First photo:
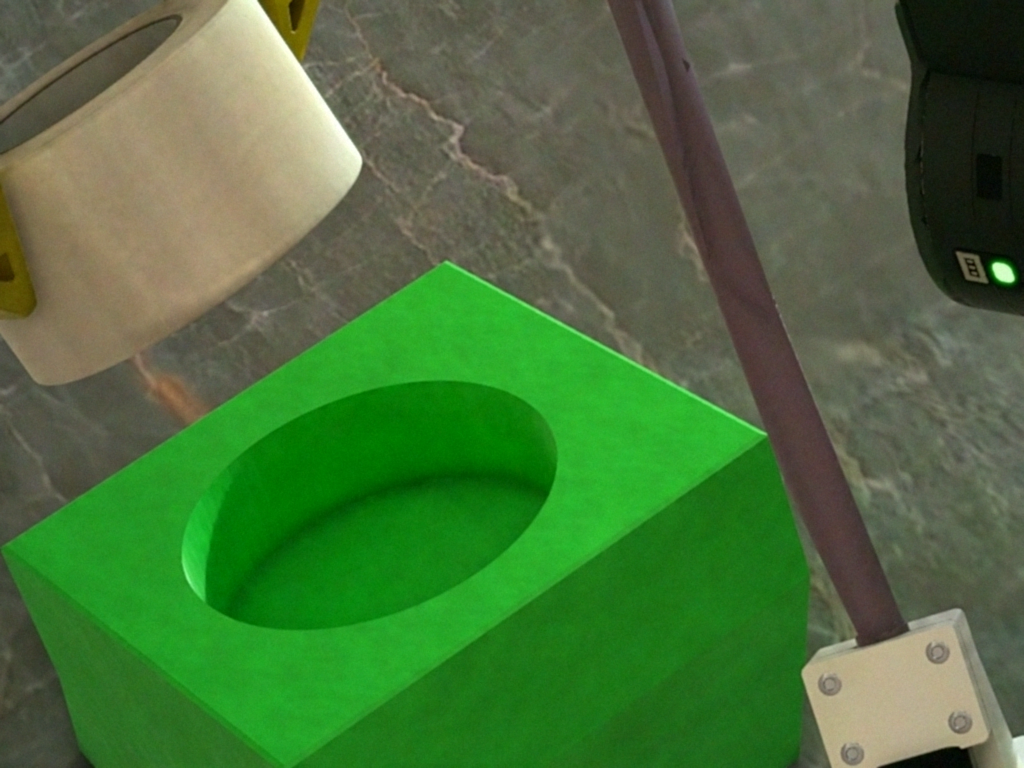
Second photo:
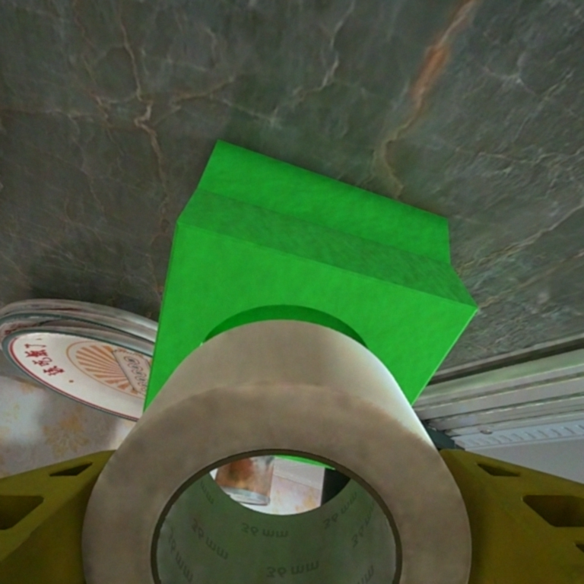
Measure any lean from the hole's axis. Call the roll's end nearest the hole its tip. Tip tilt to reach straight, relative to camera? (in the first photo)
17° away from the camera.

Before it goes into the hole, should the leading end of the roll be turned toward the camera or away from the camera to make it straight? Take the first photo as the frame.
away

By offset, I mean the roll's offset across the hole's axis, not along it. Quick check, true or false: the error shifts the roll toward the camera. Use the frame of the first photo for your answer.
False

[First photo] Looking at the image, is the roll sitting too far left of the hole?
Yes

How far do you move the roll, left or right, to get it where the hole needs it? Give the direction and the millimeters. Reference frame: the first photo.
12.5 mm right

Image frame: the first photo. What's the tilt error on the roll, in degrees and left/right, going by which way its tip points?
13° right

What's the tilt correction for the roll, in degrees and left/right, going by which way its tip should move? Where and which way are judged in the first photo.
13° left
